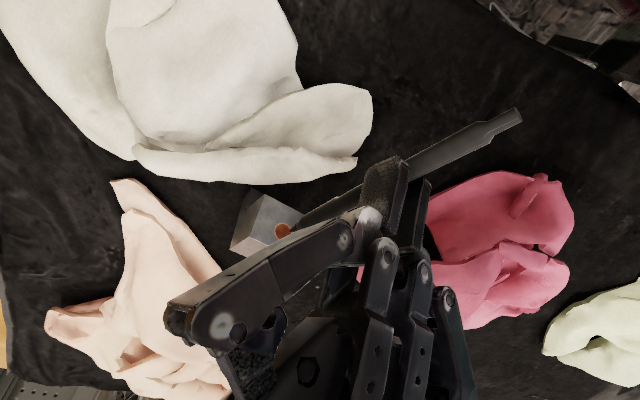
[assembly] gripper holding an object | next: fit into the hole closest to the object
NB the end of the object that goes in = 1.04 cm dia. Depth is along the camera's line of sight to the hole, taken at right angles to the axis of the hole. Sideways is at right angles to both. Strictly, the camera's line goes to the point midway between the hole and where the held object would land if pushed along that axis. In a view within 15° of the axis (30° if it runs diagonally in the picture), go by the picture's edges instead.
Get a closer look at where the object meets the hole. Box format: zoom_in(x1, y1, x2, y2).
zoom_in(260, 170, 360, 270)
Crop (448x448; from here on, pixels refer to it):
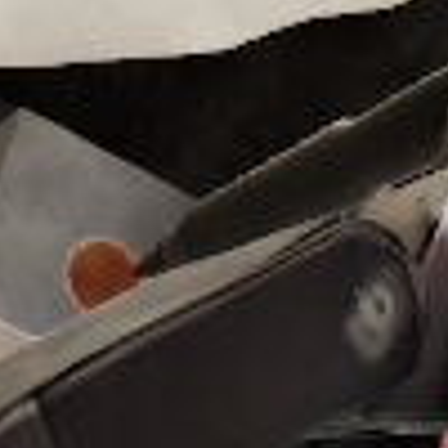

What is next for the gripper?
Swing the object's back end 7° toward the camera, pivoting on its leading end. Shift the object 1.8 mm up in the image. Then guide it straight in.
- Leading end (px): (137, 273)
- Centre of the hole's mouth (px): (103, 278)
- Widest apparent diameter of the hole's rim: 78 px
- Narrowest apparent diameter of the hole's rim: 67 px
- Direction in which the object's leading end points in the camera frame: [-0.63, 0.36, 0.68]
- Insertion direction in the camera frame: [-0.54, 0.34, 0.77]
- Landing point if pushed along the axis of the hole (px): (111, 288)
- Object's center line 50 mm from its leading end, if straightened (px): (330, 166)
